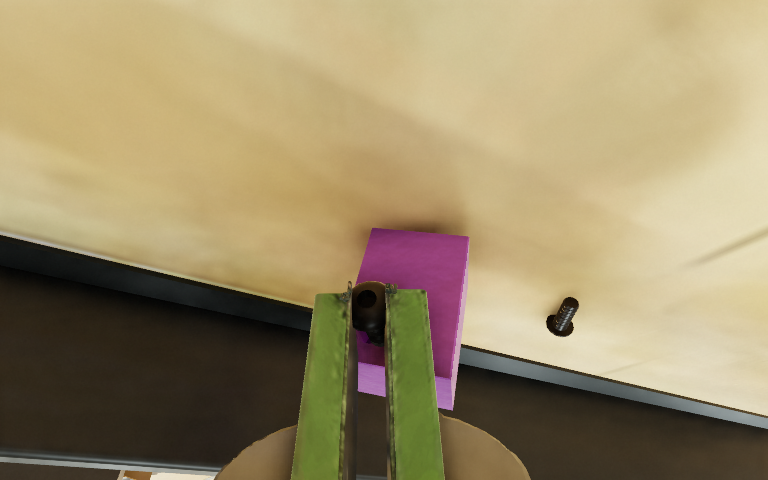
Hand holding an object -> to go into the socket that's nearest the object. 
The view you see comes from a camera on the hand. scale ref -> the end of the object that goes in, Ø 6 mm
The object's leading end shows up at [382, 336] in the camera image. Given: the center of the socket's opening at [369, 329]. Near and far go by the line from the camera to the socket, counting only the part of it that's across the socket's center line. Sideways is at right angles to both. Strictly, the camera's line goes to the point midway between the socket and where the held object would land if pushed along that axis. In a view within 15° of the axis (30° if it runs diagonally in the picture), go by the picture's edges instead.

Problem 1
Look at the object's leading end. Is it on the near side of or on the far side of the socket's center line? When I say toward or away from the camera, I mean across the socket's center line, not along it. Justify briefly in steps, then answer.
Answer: Leading end at [382, 336], socket at [369, 329]
Gap along the axis ≈ 6.0 mm
Pushed straight in, it lands at [385, 345]
Its miss has a component of 20.8 px to the near side
Scale that way ≈ 3.77 px/mm
Offset = 20.8 / 3.77 = 5.5 mm
Answer: Near side
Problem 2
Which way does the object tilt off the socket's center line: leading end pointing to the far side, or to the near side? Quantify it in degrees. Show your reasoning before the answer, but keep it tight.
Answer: If it were straight, the object would be seen about 24° from end-on
It's seen about 23° from end-on
Its back end leans 24 - 23 = 1° to the near side, so its leading end points to the far side
Answer: 1 degree to the far side
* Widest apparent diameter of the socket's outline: 28 px
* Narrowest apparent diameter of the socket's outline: 26 px
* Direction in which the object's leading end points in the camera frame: [0.15, 0.56, 0.81]
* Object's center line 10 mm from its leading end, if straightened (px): [374, 318]
